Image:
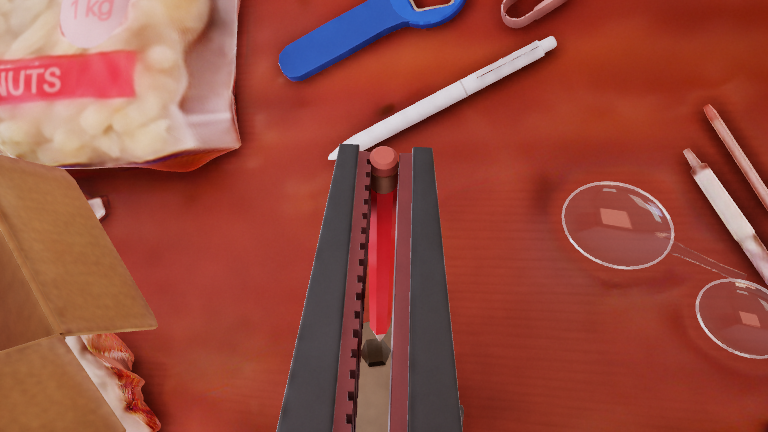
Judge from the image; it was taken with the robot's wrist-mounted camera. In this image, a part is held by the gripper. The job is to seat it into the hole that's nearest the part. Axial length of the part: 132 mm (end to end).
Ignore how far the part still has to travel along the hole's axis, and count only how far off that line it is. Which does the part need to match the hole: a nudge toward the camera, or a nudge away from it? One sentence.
It needs a nudge toward the camera.
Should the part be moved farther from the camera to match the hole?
No
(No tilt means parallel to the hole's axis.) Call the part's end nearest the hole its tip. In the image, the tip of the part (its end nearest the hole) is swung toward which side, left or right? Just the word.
left
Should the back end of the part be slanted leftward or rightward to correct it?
It should be slanted leftward.
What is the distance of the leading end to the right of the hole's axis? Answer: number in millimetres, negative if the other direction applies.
+2
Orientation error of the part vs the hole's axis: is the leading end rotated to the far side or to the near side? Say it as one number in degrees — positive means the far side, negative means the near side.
-2.8
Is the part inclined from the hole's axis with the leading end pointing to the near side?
Yes
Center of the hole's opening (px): [375, 352]
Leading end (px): [379, 341]
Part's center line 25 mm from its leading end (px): [380, 319]
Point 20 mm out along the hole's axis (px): [374, 338]
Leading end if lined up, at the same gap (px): [375, 349]
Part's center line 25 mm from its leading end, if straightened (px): [378, 322]
